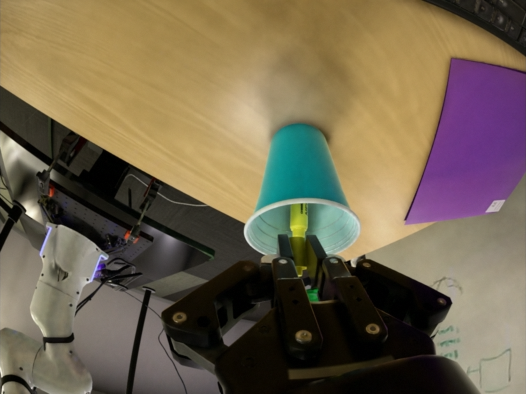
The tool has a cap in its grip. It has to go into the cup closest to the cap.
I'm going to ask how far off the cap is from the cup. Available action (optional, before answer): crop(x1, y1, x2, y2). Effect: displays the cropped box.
crop(130, 60, 390, 320)
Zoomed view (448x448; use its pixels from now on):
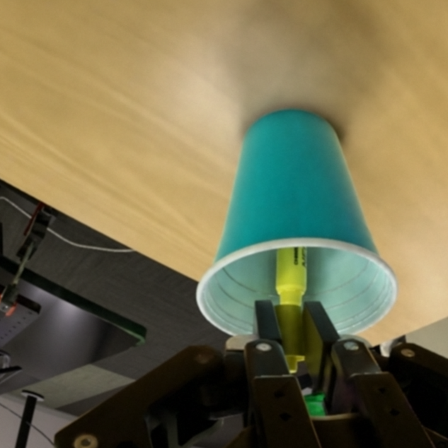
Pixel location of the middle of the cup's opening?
(298,306)
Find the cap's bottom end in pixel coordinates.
(285,308)
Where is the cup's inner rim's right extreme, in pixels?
(393,302)
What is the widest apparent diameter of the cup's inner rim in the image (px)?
191 px
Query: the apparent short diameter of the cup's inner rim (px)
97 px
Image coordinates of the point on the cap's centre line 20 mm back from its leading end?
(286,353)
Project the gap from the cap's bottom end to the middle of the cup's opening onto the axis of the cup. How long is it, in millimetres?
7.4 mm
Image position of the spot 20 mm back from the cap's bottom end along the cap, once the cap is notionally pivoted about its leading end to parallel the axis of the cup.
(285,350)
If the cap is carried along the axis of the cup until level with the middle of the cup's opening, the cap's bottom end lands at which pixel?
(284,294)
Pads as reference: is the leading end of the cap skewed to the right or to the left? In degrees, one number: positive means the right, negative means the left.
0
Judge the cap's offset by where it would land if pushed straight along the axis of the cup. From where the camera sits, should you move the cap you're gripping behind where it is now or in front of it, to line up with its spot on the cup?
Behind
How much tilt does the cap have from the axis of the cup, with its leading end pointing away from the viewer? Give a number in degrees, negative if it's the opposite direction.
-14
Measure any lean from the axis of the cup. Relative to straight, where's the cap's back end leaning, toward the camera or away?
It's leaning away from the camera.
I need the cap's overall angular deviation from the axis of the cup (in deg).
14°
